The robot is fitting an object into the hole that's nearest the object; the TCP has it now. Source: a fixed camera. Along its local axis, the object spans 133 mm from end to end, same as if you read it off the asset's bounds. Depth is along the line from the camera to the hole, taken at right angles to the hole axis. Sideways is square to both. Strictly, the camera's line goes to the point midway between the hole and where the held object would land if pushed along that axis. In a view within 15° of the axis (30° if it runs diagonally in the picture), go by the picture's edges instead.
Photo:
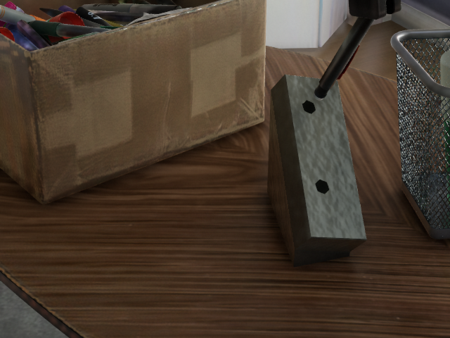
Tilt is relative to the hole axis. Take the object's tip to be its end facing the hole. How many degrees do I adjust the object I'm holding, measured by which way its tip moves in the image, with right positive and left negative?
-9°
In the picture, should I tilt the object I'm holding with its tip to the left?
Yes
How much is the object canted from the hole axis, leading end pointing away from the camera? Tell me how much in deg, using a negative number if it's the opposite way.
-3
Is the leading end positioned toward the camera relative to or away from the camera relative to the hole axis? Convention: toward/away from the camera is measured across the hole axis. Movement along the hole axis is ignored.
Away
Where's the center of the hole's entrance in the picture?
(308, 107)
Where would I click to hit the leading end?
(318, 96)
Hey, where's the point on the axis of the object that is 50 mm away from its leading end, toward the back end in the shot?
(351, 43)
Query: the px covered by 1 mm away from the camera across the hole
1.2
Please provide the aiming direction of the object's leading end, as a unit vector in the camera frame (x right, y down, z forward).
[-0.30, 0.55, 0.78]
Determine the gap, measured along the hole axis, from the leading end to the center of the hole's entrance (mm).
10.9 mm
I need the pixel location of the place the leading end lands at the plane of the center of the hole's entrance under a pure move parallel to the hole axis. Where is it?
(309, 105)
